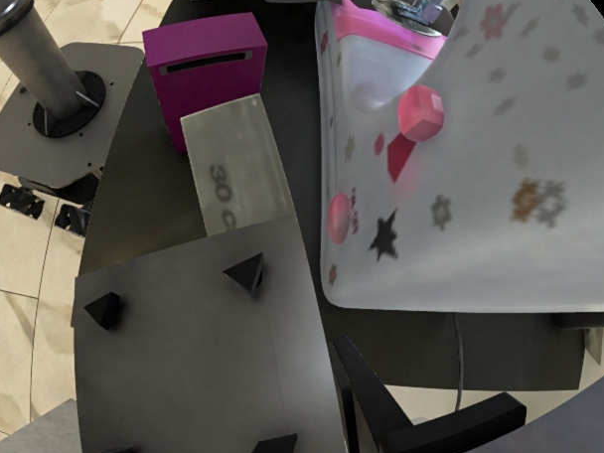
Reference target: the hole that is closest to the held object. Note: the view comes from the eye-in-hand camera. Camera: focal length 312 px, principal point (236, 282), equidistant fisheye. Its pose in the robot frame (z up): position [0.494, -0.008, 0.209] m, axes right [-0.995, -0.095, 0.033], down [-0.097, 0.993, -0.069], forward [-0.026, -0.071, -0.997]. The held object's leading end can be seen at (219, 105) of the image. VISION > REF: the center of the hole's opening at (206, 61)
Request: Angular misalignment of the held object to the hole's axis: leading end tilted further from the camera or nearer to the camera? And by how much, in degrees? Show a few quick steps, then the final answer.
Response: If it were straight, the held object would be seen about 54° from end-on
It's seen about 60° from end-on
Its rear end leans 60 - 54 = 6° further from the camera, so its leading end points nearer to the camera
Answer: nearer, 6°

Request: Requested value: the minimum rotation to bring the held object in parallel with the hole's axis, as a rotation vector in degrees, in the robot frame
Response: [5, 2, 0]

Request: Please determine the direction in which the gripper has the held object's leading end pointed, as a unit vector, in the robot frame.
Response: [0.33, -0.94, 0.09]

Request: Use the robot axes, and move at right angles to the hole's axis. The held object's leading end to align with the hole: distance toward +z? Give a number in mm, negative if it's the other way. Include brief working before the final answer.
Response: Move to the right ≈ 0.1 mm, along [-0.93, -0.33, 0.14]
Move further from the camera ≈ 3.9 mm, along [-0.14, -0.05, -0.99]
z: 0.1 × 0.14 + 3.9 × -0.99 = -3.8 mm
Answer: -3.8

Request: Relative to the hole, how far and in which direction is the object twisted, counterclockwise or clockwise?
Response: It's twisted 14° counterclockwise.

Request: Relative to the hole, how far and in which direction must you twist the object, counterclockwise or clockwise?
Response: Twist it 14° clockwise.

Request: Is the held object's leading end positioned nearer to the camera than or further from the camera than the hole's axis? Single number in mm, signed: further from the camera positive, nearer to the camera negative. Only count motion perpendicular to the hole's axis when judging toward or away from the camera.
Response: -3.9

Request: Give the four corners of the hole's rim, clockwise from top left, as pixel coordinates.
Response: (165, 66), (245, 51), (245, 58), (167, 73)

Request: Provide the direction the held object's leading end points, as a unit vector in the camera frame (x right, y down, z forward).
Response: [-0.24, -0.97, -0.04]

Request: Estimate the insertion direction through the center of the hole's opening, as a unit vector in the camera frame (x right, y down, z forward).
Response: [-0.24, -0.97, 0.06]

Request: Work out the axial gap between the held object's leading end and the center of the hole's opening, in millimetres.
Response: 32.4 mm

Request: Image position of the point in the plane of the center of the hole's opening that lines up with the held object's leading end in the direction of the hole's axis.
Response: (204, 56)
